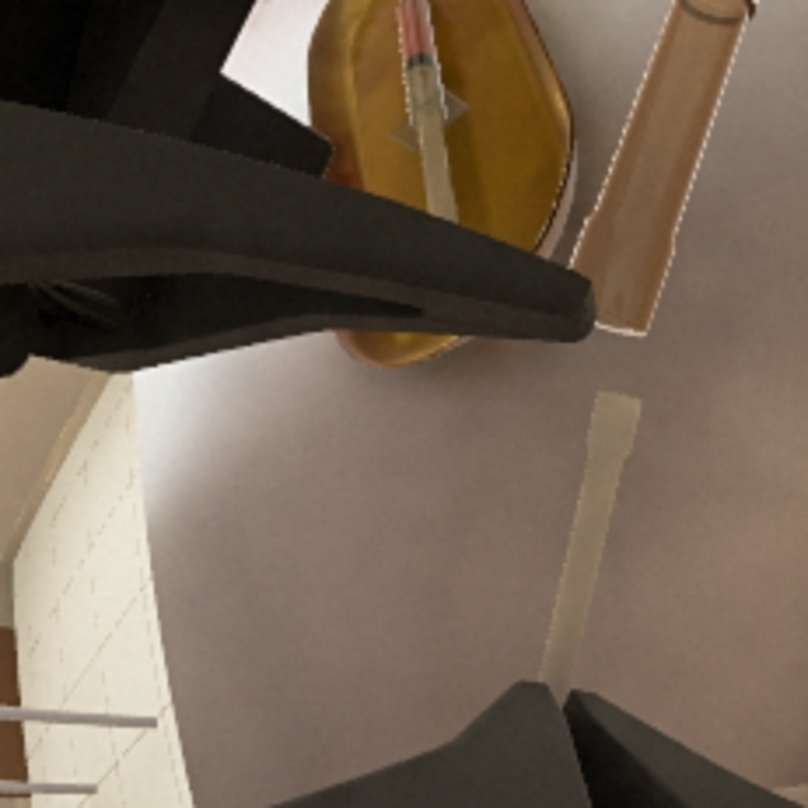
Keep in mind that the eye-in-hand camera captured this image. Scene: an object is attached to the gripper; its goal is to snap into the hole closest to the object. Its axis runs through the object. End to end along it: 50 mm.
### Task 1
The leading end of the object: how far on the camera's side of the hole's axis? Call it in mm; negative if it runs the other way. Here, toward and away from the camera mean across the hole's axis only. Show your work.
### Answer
Leading end at (620, 393), hole at (601, 317)
Gap along the axis ≈ 6.8 mm
Pushed straight in, it lands at (641, 323)
Its miss has a component of 5.9 px closer to the camera
Scale that way ≈ 1.75 px/mm
Offset = 5.9 / 1.75 = 3.4 mm
Final answer: 3.4

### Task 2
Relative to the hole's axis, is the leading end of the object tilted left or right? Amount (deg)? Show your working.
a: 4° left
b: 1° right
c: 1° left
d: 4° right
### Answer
Leading end at (620, 393)
20 mm back along its center line: (573, 601)
If it were straight, that would be at (558, 602)
The difference has a component of 15.3 px right
At about 10.7 px/mm, that's 15.3 / 10.7 = 1.4 mm
Its rear end leans asin(1.4 / 20) = 4° that way, so its leading end points left
Final answer: a
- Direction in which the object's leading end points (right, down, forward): [0.21, -0.97, -0.13]
